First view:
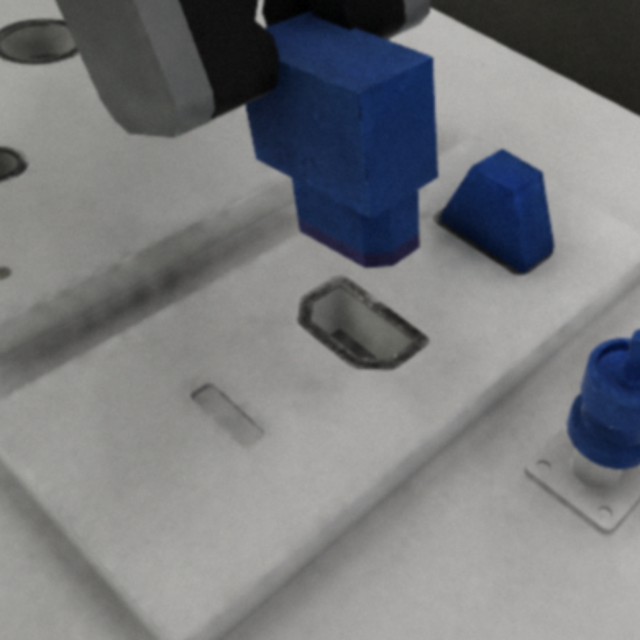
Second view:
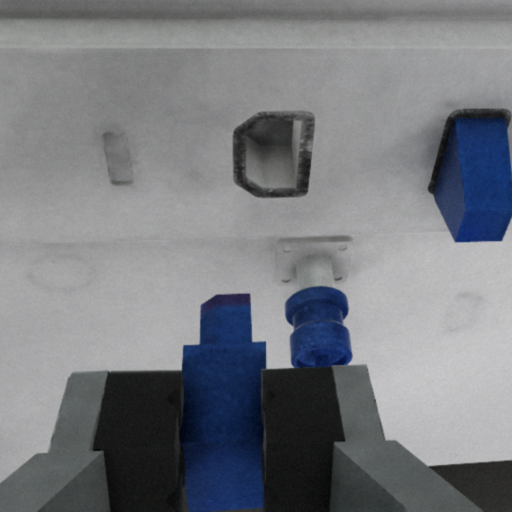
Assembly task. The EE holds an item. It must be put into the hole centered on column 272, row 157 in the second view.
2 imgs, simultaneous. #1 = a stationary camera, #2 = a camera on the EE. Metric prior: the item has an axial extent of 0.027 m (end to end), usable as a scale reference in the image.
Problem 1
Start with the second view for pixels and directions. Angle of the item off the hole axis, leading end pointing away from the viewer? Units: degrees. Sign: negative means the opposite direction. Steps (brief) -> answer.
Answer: Leading end at [227, 327]
20 mm back along its center line: [229, 432]
If it were straight, that would be at [231, 440]
The difference has a component of 6.7 px toward the viewer
At about 2.65 px/mm, that's 6.7 / 2.65 = 2.5 mm
Its rear end leans asin(2.5 / 20) = 7° that way, so its leading end points away from the viewer
So: 7

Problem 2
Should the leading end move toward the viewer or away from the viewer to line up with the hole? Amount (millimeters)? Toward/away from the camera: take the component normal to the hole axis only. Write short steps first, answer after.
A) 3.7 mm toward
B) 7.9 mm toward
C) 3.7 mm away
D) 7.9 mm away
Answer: The second view: leading end at [227, 327], hole at [272, 157]
The first view: leading end at [352, 236], hole at [356, 324]
Let g be the gap along the axis, d the offset away from the second view's camera, and s the offset to the right in the second view
s ≈ -9.7 mm
In the second view it looks 27.8 mm out along the axis: 0.74 g + 0.67 d + 0.03 s = 27.8
In the first view it looks 12.2 mm out along the axis: 0.69 g - 0.49 d + 0.53 s = 12.2
Solving: g = 30.8 mm, d = 7.9 mm
So: B

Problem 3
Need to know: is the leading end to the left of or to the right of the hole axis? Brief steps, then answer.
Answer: Leading end at [227, 327], hole at [272, 157]
Gap along the axis ≈ 30.8 mm
Pushed straight in, it lands at [222, 186]
Its miss has a component of 52.0 px to the left
Scale that way ≈ 5.38 px/mm
Offset = 52.0 / 5.38 = 9.7 mm
So: left
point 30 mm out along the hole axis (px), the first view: [360, 186]
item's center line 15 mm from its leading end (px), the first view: [343, 139]
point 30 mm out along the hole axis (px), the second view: [284, 294]
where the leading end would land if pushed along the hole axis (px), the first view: [349, 379]

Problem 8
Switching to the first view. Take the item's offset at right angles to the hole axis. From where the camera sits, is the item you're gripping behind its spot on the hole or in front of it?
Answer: In front
